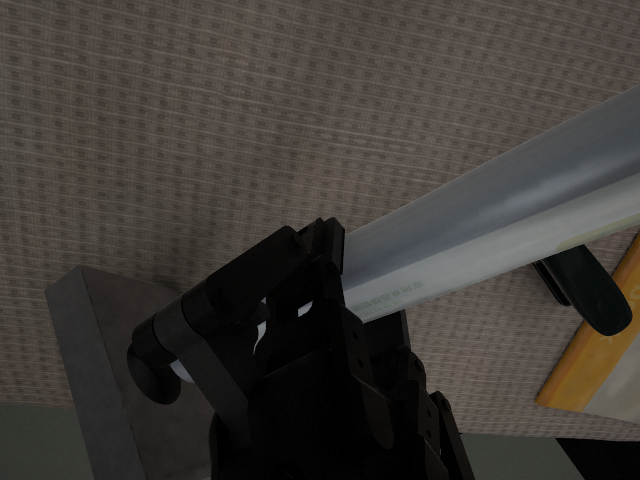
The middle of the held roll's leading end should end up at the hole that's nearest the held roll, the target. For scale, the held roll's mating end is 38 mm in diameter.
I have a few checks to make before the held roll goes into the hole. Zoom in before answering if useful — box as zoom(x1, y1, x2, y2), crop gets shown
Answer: zoom(110, 290, 250, 430)
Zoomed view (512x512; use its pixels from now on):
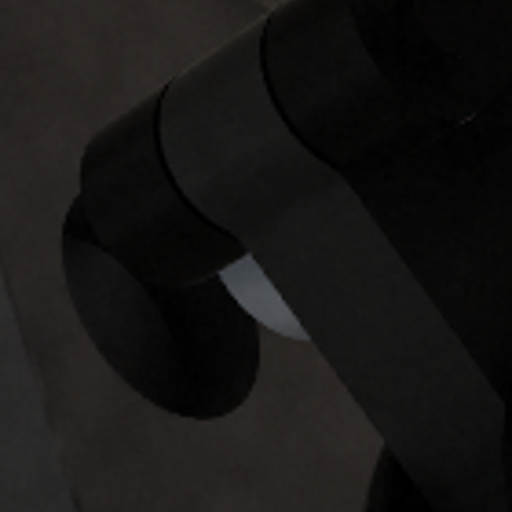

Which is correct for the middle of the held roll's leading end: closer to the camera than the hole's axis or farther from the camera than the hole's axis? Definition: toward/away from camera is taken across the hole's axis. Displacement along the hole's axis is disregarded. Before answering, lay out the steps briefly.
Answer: Leading end at x=304, y=216, hole at x=165, y=295
Gap along the axis ≈ 17.8 mm
Pushed straight in, it lands at x=216, y=277
Its miss has a component of 52.5 px farther from the camera
Scale that way ≈ 3.88 px/mm
Offset = 52.5 / 3.88 = 13.5 mm
Answer: Farther

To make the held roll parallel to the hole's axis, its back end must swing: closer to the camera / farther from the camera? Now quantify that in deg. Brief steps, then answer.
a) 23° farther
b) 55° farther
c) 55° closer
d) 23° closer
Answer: If it were straight, the held roll would be seen about 61° from end-on
It's seen about 38° from end-on
Its back end leans 61 - 38 = 23° closer to the camera, so its leading end points farther from the camera
Answer: a

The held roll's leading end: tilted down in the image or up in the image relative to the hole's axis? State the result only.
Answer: Up

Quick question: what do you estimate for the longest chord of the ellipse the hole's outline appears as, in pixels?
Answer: 267 px

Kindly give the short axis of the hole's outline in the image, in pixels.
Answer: 160 px

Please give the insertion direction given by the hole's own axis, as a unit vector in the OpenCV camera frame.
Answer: [-0.81, 0.57, 0.16]

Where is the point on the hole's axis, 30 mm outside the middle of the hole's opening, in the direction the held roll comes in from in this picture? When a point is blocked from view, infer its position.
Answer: x=322, y=186
